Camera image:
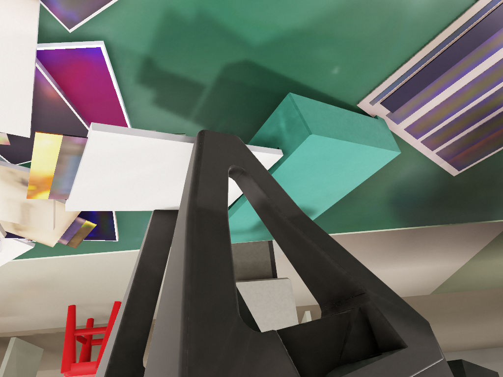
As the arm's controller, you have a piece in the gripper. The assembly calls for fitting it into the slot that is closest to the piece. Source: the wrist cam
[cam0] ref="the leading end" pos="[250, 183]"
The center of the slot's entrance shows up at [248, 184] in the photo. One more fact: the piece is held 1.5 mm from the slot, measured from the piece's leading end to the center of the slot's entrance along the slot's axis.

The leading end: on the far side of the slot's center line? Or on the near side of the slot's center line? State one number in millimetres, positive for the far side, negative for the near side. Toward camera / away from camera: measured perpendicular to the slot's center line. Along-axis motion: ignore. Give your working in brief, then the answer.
Leading end at [250, 183], slot at [248, 184]
Gap along the axis ≈ 1.5 mm
Pushed straight in, it lands at [253, 183]
Its miss has a component of 4.5 px to the near side
Scale that way ≈ 1.48 px/mm
Offset = 4.5 / 1.48 = 3.0 mm
Answer: -3.0
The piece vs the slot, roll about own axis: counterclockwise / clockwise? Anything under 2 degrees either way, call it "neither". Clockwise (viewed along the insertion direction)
clockwise
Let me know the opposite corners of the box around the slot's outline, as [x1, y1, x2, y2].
[222, 146, 281, 215]
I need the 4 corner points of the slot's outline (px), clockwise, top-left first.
[278, 146], [281, 153], [224, 215], [222, 208]
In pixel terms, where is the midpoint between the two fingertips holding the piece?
[191, 172]
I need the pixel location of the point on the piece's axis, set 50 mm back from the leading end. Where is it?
[123, 175]
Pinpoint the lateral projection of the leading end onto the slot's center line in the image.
[245, 184]
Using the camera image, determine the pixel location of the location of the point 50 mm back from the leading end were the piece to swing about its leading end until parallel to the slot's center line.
[124, 175]
